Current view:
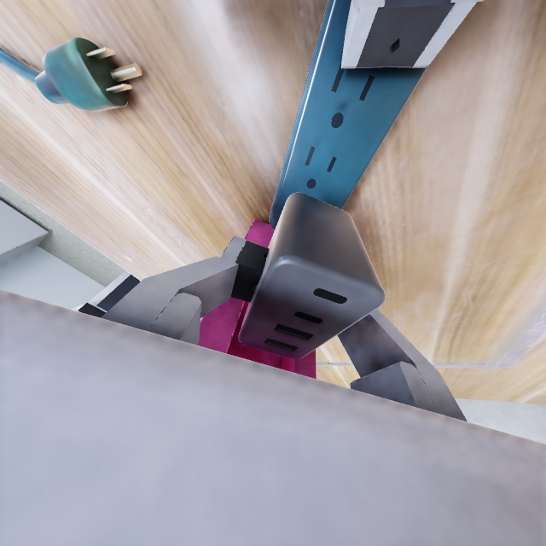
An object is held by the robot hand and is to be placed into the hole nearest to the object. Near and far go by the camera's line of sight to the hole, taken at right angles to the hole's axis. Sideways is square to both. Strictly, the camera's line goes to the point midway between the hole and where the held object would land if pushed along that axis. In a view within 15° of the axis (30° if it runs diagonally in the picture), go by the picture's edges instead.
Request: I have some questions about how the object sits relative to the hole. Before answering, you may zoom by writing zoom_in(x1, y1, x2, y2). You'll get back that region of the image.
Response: zoom_in(130, 190, 410, 470)
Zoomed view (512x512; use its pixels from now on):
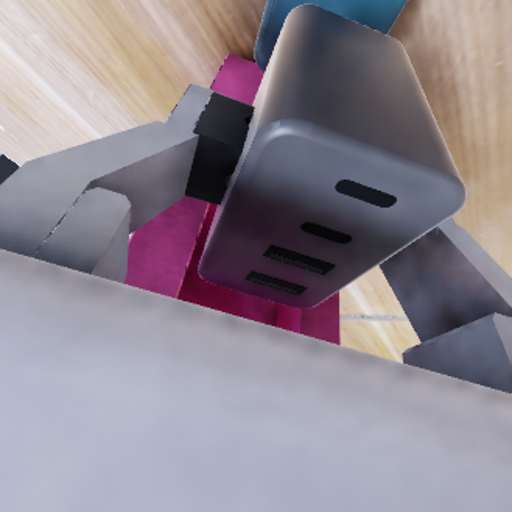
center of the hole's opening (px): (254, 237)
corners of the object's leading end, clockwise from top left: (238, 155), (308, 180), (301, 312), (199, 282)
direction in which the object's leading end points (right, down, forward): [-0.32, 0.65, 0.69]
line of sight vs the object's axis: 35.2°
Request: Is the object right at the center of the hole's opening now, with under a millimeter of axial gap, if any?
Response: no
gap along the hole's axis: 6.9 mm
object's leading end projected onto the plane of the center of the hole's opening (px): (258, 232)
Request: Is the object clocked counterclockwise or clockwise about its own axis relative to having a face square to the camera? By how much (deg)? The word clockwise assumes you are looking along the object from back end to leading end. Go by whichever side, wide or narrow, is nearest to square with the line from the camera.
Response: 20.1° counterclockwise
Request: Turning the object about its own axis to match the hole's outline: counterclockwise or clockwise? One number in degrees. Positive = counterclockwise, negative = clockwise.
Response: -0.3
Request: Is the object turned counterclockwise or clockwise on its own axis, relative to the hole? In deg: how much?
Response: 0.3° counterclockwise
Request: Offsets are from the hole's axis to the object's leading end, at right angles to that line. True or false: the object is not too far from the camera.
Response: False
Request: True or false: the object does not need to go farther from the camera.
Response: True
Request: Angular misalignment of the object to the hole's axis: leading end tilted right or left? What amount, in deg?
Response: 1.4° left
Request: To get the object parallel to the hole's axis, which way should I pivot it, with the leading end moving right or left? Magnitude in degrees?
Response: 1.4° right
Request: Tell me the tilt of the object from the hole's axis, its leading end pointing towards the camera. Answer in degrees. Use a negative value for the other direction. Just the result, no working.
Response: +1.5
